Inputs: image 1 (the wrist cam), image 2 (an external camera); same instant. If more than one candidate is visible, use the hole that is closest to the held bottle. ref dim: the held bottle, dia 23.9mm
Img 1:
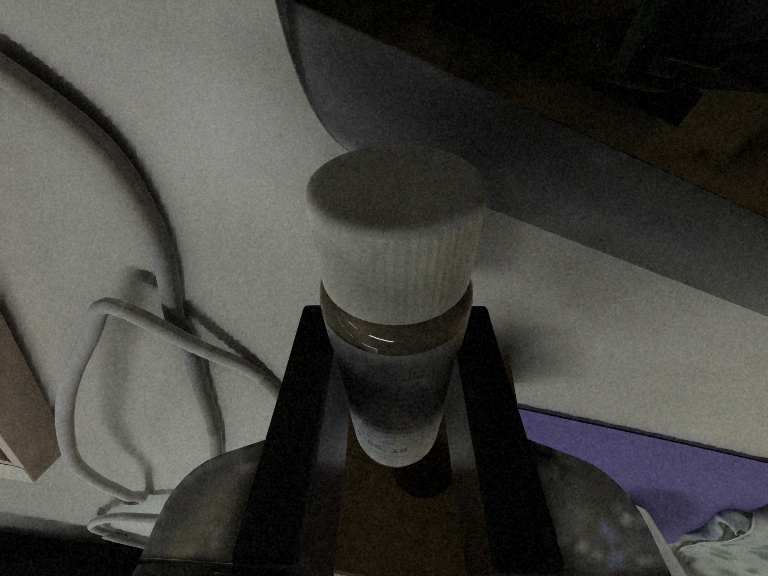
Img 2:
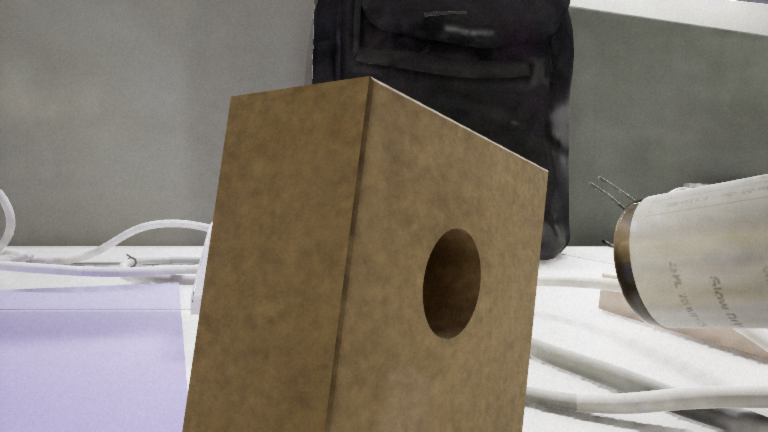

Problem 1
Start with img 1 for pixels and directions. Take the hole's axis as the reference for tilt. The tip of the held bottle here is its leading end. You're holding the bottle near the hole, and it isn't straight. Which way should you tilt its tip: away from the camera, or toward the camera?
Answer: toward
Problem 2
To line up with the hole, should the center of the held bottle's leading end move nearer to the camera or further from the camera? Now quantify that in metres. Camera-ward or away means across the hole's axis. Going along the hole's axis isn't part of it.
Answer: Further, 0.0080 m
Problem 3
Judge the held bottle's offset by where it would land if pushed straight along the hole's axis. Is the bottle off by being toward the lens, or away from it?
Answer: Toward the lens, 8.0 mm.
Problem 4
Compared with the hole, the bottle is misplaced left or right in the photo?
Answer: Left
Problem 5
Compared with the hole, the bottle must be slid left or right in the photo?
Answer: Right
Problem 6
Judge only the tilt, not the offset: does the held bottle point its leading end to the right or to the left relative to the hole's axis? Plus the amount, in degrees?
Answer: Left, 8°
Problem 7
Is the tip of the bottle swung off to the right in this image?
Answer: No.
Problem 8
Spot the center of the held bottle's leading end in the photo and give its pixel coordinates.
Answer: (396, 424)
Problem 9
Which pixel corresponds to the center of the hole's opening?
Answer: (423, 460)
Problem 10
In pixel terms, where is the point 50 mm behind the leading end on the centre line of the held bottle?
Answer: (395, 323)
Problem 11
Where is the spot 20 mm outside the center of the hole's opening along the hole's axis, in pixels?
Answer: (413, 432)
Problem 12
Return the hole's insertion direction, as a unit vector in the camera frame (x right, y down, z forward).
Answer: [0.25, 0.80, 0.54]
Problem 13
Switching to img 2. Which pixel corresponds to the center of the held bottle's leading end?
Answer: (643, 262)
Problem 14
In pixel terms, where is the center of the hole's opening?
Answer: (454, 283)
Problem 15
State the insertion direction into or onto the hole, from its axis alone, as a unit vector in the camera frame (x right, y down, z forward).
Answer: [-0.78, -0.05, 0.62]
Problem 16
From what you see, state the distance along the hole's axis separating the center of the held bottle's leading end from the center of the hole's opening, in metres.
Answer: 0.0396 m
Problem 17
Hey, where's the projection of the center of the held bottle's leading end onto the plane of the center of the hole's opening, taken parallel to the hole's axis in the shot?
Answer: (458, 244)
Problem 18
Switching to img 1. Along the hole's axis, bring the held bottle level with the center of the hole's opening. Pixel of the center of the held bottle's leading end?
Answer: (420, 486)
